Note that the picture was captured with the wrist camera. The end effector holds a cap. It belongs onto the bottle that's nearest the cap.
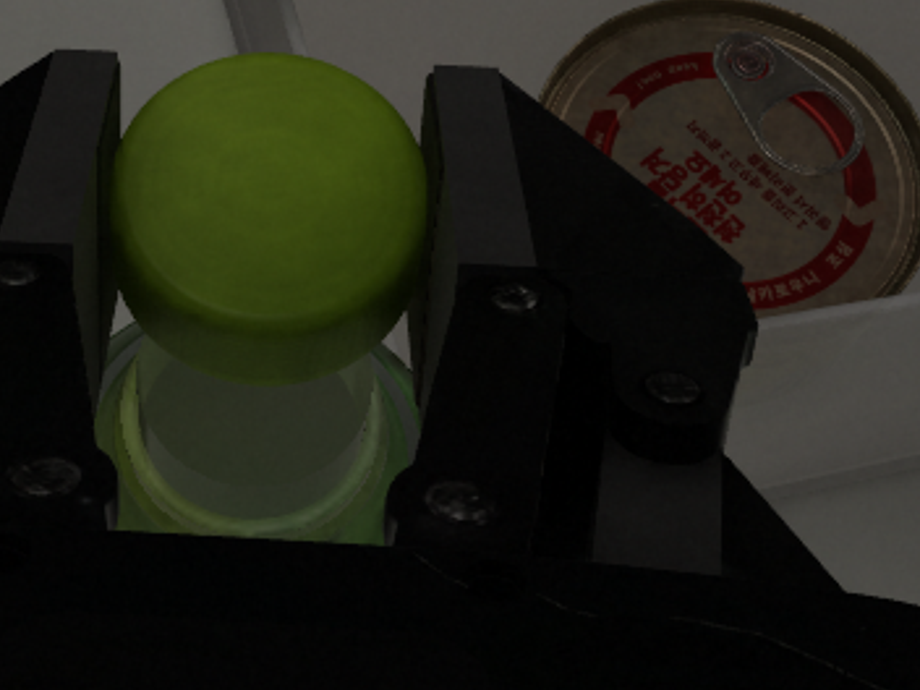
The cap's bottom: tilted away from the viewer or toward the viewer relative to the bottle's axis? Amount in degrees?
Away, 1 deg
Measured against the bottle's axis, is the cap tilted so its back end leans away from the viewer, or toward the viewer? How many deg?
Toward, 1 deg
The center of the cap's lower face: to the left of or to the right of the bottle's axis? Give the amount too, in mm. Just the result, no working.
Right, 0.1 mm
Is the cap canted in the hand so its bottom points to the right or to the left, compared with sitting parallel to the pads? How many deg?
0 deg
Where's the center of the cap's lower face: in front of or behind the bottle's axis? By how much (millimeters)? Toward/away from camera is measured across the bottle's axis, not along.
Behind, 3.5 mm
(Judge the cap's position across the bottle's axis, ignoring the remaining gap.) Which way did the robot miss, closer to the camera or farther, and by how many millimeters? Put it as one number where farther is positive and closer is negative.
+3.5 mm
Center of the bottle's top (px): (254, 374)
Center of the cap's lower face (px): (265, 241)
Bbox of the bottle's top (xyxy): [136, 266, 374, 488]
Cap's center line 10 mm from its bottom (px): (268, 194)
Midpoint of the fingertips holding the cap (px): (268, 184)
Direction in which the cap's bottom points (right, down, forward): [0.03, 0.43, 0.90]
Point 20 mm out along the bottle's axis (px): (260, 296)
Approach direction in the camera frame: [0.01, 0.45, 0.90]
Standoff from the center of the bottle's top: 25.0 mm
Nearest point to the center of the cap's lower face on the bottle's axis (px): (262, 274)
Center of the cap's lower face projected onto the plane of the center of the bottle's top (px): (257, 344)
